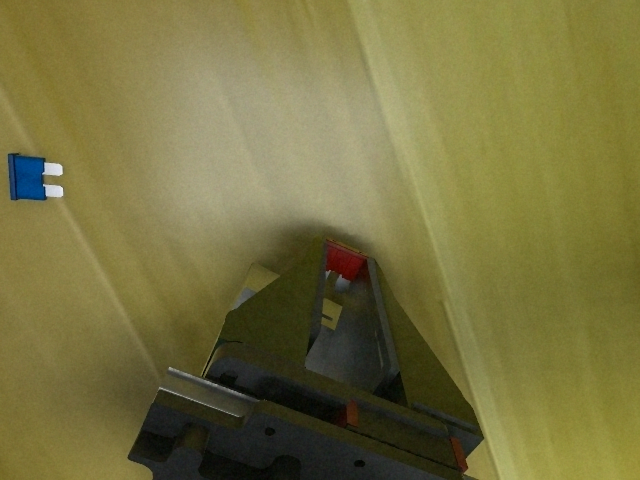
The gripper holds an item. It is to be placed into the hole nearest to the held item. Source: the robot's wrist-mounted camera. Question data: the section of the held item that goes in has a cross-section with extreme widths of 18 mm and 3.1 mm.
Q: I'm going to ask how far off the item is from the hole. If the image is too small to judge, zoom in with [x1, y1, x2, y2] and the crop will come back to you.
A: [270, 230, 410, 370]
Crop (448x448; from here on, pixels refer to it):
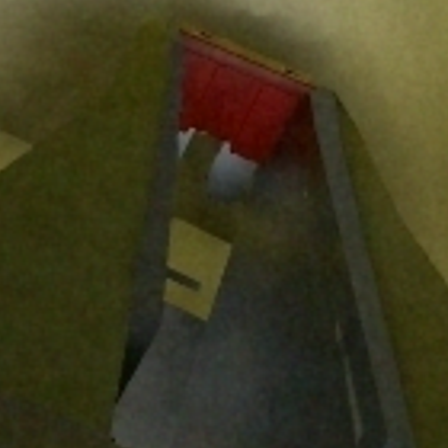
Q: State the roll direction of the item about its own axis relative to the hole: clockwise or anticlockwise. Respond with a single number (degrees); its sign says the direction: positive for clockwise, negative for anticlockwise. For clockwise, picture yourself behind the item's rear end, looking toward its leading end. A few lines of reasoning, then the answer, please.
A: Across its leading end, its midline runs from (134, 165) to (234, 207)
Matched to the hole, that would run from (134, 166) to (234, 206)
So it's rolled about 2° clockwise
=> 2
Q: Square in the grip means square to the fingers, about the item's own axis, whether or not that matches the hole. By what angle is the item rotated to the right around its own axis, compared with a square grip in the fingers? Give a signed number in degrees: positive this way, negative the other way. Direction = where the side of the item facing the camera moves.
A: -3
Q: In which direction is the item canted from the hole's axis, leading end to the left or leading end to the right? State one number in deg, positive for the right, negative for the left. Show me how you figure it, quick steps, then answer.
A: Leading end at (184, 186)
10 mm back along its center line: (217, 119)
If it were straight, that would be at (223, 122)
The difference has a component of 7.0 px to the left
At about 7.83 px/mm, that's 7.0 / 7.83 = 0.9 mm
Its rear end leans asin(0.9 / 10) = 5° that way, so its leading end points to the right
=> 5
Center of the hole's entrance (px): (141, 259)
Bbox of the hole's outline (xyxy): [79, 221, 204, 296]
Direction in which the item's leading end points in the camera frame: [-0.41, 0.89, 0.22]
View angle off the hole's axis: 69°
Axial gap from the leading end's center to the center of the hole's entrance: 12.2 mm
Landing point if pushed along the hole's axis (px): (139, 262)
